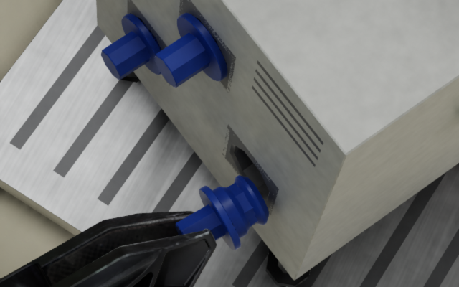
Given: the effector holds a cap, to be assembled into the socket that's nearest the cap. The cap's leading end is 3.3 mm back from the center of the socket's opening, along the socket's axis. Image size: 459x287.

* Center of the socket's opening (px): (249, 171)
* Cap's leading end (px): (257, 196)
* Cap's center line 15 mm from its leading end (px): (217, 219)
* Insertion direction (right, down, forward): [0.80, -0.54, 0.26]
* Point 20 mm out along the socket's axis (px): (200, 205)
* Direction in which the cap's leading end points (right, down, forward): [0.86, -0.49, 0.17]
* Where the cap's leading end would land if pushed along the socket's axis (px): (265, 190)
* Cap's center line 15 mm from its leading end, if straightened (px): (220, 221)
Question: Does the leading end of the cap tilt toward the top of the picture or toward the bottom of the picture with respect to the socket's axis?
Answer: Down
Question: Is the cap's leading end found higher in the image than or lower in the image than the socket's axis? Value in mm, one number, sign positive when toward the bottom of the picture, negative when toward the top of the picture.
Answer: 8.0
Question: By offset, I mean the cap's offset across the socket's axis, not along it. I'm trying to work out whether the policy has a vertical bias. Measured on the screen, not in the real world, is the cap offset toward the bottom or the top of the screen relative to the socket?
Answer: Bottom
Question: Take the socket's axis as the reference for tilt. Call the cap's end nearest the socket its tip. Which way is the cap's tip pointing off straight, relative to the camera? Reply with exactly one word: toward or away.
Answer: toward
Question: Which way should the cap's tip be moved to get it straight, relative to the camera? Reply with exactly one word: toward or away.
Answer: away
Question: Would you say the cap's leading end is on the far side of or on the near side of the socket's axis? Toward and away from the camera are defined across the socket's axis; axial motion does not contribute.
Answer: Near side
